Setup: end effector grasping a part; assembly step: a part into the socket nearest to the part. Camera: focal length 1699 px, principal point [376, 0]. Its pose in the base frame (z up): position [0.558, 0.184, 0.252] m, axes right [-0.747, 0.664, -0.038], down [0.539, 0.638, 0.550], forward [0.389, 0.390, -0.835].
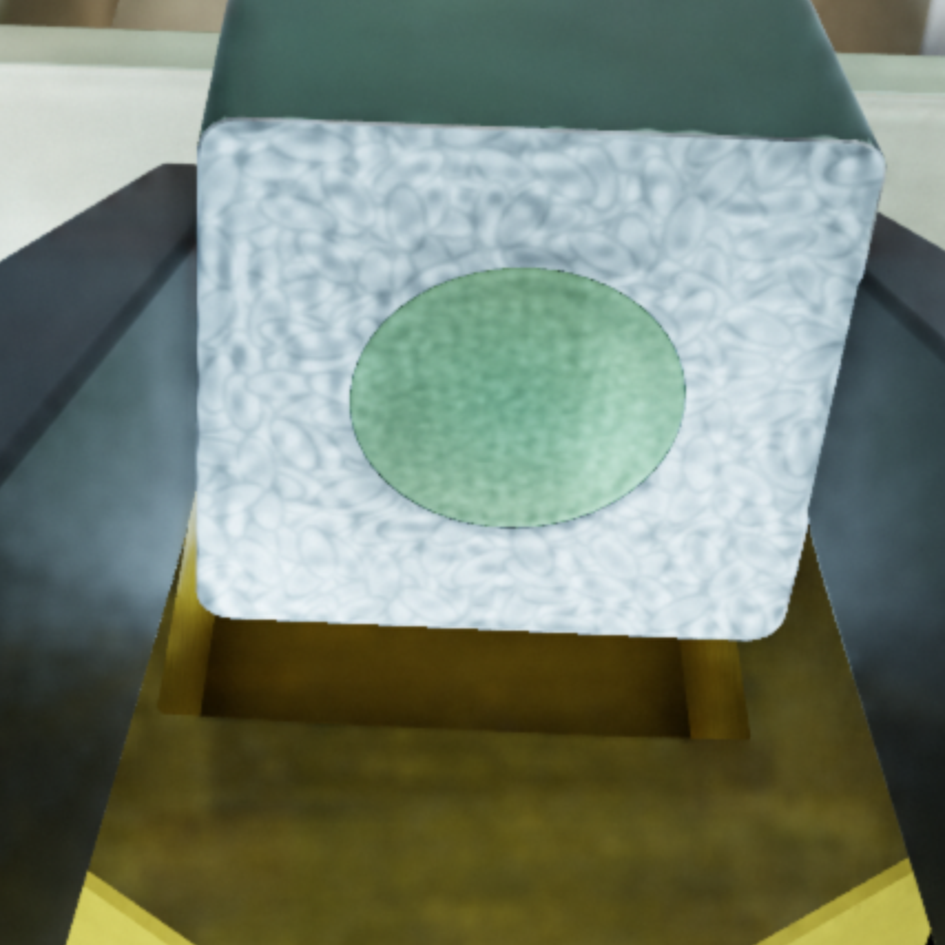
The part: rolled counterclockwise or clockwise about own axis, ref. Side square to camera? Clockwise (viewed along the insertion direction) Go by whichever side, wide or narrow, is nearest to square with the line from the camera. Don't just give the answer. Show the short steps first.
Across its leading end, its midline runs from [218, 498] to [747, 519]
Square to the camera, that would run from [222, 479] to [750, 539]
So it's rolled about 6° counterclockwise
Final answer: Counterclockwise
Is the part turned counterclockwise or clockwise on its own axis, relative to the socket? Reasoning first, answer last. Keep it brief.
Across its leading end, its midline runs from [218, 498] to [747, 519]
Matched to the socket, that would run from [219, 493] to [748, 525]
So it's rolled about 2° counterclockwise
Final answer: Counterclockwise
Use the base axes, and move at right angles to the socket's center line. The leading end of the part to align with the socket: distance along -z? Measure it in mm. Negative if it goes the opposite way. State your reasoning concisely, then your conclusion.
Move right ≈ -1.8 mm, along [-0.74, 0.67, 0.06]
Move to the far side ≈ 4.4 mm, along [-0.04, 0.04, -1.00]
z: -1.8 × 0.06 + 4.4 × -1.0 = -4.5 mm
Final answer: 4.5
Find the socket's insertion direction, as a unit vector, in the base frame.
[0.67, 0.74, 0.00]
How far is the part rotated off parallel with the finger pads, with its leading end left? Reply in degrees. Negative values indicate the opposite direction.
0
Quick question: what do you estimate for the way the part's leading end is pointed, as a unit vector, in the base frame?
[0.68, 0.72, 0.11]
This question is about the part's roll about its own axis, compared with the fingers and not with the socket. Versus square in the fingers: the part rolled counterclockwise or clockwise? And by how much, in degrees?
Counterclockwise, 1 deg
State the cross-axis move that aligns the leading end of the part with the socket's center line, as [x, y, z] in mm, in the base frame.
[1.2, -1.0, -4.5]
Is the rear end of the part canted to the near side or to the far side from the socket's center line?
Far side
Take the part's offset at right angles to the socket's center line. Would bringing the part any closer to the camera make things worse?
Yes
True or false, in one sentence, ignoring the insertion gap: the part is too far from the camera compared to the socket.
False, it is not too far from the camera.
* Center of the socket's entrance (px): [453, 569]
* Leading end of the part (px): [482, 509]
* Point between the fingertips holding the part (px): [473, 259]
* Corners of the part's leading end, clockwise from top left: [232, 393], [720, 413], [778, 646], [201, 623]
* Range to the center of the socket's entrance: 13.3 cm
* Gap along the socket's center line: 12.1 mm
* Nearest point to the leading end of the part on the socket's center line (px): [459, 457]
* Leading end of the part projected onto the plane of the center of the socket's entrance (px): [475, 622]
